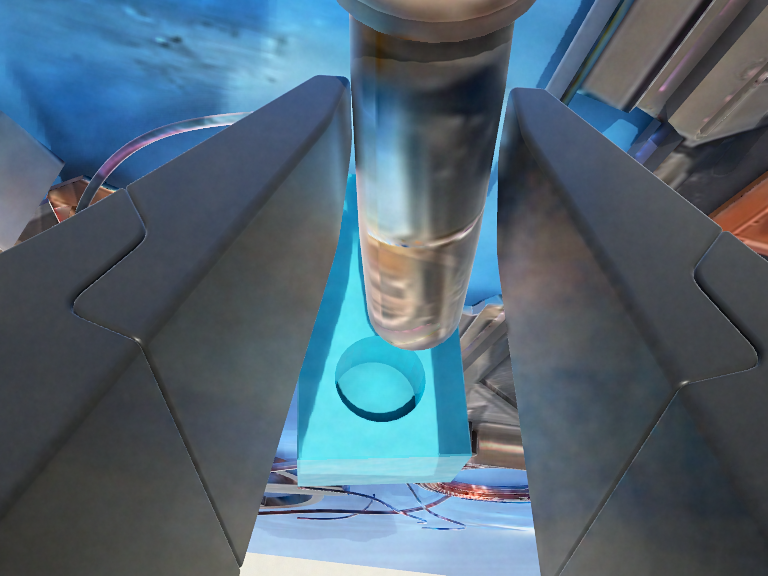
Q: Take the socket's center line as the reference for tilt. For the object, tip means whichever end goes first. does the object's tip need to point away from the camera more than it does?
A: no
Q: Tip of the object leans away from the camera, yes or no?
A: Yes
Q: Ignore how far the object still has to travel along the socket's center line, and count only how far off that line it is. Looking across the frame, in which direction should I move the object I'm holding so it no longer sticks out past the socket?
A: To the left.
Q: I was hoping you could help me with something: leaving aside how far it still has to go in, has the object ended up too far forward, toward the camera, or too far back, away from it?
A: back
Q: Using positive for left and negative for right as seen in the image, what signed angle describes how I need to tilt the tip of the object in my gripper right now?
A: 5°
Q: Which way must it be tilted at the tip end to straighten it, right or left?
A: left
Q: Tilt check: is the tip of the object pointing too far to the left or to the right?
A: right
